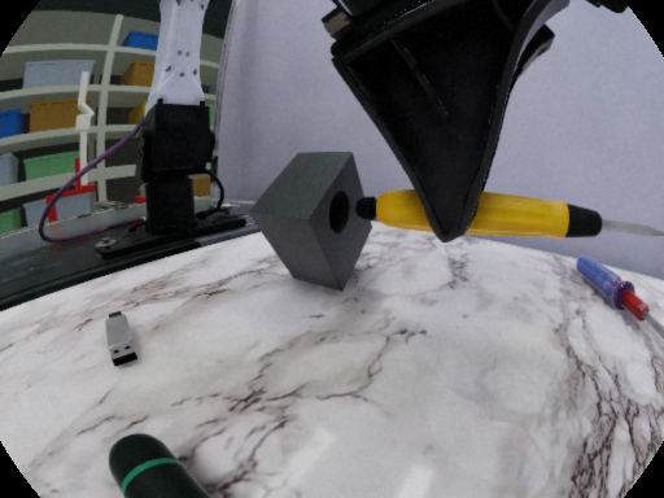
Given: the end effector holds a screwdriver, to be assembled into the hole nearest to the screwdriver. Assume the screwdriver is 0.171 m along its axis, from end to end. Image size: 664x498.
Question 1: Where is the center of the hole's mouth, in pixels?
[340, 212]
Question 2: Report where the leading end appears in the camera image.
[358, 208]
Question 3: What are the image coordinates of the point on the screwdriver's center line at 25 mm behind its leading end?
[404, 209]
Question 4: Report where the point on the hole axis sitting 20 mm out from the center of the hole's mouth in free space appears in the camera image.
[374, 216]
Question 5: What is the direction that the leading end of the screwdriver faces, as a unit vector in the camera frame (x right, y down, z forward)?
[-0.86, -0.08, 0.51]
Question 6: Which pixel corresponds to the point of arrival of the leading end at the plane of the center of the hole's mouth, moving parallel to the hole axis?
[340, 206]
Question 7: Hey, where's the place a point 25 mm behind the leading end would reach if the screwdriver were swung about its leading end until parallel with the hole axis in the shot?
[404, 213]
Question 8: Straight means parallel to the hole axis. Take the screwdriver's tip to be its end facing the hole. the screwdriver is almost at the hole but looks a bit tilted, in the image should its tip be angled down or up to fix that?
its tip should be angled up.
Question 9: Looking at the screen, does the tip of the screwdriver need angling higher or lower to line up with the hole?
Higher
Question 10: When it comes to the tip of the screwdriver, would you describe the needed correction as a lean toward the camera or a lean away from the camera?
Toward
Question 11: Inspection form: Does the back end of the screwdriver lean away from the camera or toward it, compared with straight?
The back end leans 2° toward the camera.
